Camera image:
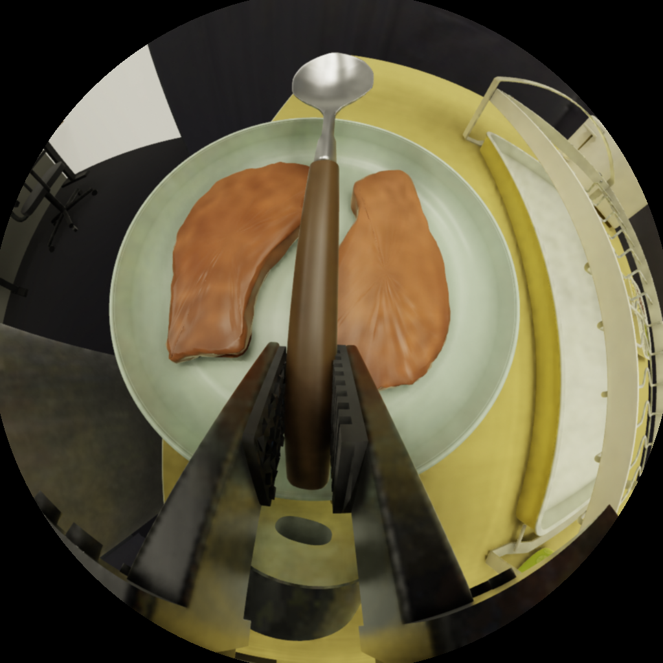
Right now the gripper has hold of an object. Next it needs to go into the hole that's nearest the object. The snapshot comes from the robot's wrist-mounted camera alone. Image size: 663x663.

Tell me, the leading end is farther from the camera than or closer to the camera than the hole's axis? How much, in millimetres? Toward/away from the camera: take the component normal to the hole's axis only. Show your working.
Leading end at (307, 484), hole at (303, 529)
Gap along the axis ≈ 16.6 mm
Pushed straight in, it lands at (297, 524)
Its miss has a component of 3.6 px farther from the camera
Scale that way ≈ 1.56 px/mm
Offset = 3.6 / 1.56 = 2.3 mm
So: 2.3 mm farther

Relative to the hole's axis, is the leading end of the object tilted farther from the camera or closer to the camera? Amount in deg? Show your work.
If it were straight, the object would be seen about 66° from end-on
It's seen about 53° from end-on
Its rear end leans 66 - 53 = 13° closer to the camera, so its leading end points farther from the camera
So: 13° farther

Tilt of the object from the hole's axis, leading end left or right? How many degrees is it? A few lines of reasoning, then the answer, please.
Leading end at (307, 484)
50 mm back along its center line: (313, 322)
If it were straight, that would be at (343, 332)
The difference has a component of 28.9 px left
At about 3.43 px/mm, that's 28.9 / 3.43 = 8.4 mm
Its rear end leans asin(8.4 / 50) = 10° that way, so its leading end points right
So: 10° right

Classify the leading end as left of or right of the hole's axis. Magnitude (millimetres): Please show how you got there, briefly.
Leading end at (307, 484), hole at (303, 529)
Gap along the axis ≈ 16.6 mm
Pushed straight in, it lands at (297, 524)
Its miss has a component of 7.3 px left
Scale that way ≈ 3.1 px/mm
Offset = 7.3 / 3.1 = 2.4 mm
So: 2.4 mm left

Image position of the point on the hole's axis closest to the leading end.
(314, 489)
